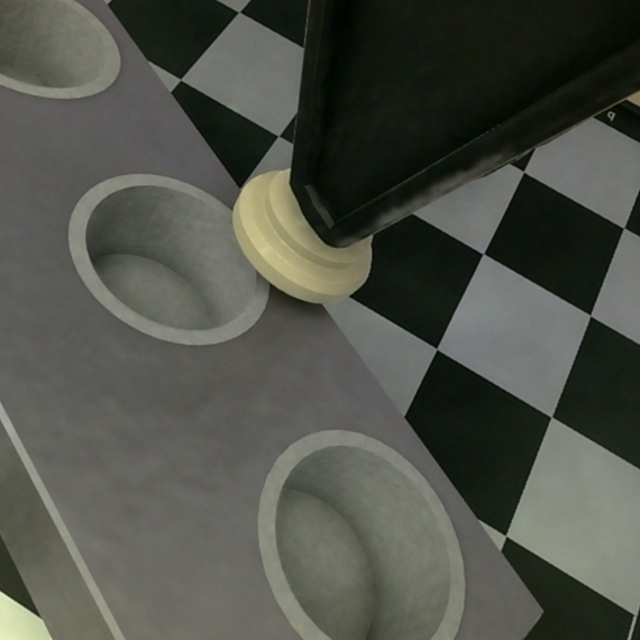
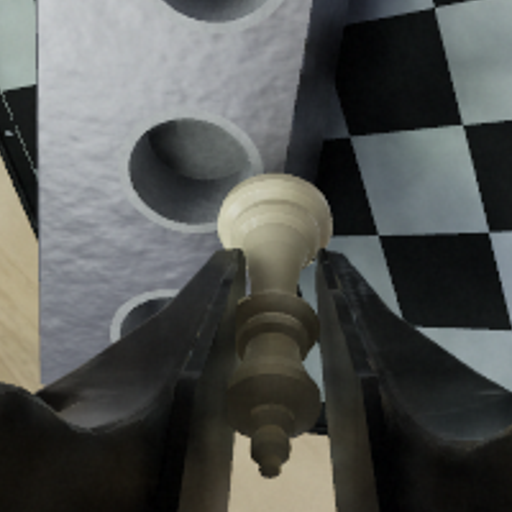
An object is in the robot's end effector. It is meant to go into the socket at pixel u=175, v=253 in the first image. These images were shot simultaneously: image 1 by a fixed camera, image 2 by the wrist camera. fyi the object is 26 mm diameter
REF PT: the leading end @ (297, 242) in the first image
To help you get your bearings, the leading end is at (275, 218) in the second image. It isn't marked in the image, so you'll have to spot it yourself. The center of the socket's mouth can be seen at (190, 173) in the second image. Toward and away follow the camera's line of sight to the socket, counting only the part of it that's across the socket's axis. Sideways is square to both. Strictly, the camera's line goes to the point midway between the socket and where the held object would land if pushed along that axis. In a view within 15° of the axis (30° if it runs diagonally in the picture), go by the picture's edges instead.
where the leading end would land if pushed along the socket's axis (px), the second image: (276, 208)
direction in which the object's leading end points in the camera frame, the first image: [-0.46, 0.53, 0.71]
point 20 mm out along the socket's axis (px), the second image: (175, 227)
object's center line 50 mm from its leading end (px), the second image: (271, 407)
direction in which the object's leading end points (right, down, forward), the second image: [0.01, -0.44, 0.90]
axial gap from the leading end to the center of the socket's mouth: 3.9 mm

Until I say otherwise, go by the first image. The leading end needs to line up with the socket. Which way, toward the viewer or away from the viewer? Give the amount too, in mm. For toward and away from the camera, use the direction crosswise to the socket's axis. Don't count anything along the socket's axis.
toward, 15.1 mm

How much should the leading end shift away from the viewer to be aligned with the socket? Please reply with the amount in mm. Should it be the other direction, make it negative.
-15.1
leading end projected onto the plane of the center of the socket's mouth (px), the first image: (286, 256)

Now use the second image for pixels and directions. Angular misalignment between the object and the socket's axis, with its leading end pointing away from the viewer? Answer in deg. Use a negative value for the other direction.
-0.8
